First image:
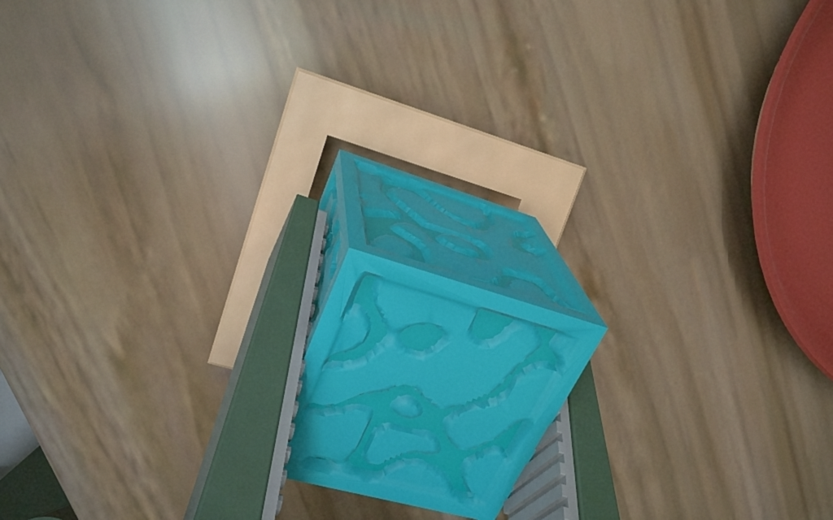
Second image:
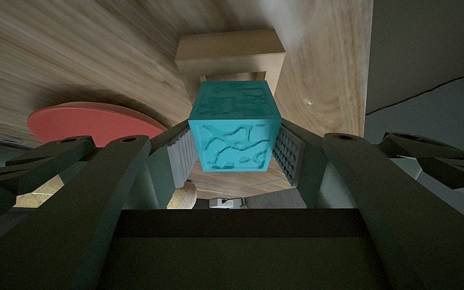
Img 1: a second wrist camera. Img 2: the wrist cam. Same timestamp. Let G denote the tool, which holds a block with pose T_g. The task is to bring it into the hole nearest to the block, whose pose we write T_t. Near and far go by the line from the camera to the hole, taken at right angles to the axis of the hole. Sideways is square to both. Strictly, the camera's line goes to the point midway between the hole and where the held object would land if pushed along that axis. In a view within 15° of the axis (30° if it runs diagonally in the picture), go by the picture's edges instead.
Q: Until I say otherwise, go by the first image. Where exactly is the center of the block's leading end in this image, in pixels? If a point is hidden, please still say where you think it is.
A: (401, 274)

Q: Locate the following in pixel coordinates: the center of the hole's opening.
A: (394, 264)

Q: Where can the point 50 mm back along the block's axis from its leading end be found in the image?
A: (429, 401)

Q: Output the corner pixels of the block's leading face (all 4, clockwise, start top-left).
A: (339, 149), (535, 217), (452, 379), (270, 330)

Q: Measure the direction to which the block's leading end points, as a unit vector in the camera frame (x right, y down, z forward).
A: [-0.12, -0.45, 0.88]

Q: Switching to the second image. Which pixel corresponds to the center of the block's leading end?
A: (234, 108)

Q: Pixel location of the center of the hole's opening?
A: (233, 99)

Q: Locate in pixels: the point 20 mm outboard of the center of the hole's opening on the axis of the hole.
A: (235, 116)

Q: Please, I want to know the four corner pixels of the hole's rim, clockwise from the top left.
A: (199, 76), (266, 71), (257, 116), (210, 120)

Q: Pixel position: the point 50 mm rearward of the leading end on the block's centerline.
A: (234, 150)

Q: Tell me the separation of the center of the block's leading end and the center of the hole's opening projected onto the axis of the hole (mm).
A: 11.3 mm

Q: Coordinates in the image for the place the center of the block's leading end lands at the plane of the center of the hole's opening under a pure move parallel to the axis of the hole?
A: (233, 100)

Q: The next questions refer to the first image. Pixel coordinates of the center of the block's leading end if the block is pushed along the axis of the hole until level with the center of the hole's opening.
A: (395, 264)

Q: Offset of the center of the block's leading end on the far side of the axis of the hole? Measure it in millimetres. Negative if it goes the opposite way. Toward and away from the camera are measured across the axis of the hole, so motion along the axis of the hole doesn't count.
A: 0.0

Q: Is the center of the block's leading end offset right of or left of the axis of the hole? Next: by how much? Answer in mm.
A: right, 0.4 mm

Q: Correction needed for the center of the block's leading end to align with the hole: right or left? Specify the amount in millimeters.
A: left, 0.4 mm

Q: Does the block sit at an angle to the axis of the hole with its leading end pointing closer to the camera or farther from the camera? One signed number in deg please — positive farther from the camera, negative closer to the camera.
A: -12

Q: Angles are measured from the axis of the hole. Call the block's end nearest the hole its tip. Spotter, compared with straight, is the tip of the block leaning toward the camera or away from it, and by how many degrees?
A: Toward the camera, 12°

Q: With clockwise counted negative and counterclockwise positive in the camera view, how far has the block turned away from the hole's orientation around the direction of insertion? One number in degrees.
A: -2°

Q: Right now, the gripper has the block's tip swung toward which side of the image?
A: Right

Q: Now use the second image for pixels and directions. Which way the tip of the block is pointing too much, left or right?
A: It points too much to the right.

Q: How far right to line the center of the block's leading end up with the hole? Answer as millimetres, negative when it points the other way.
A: 0.3
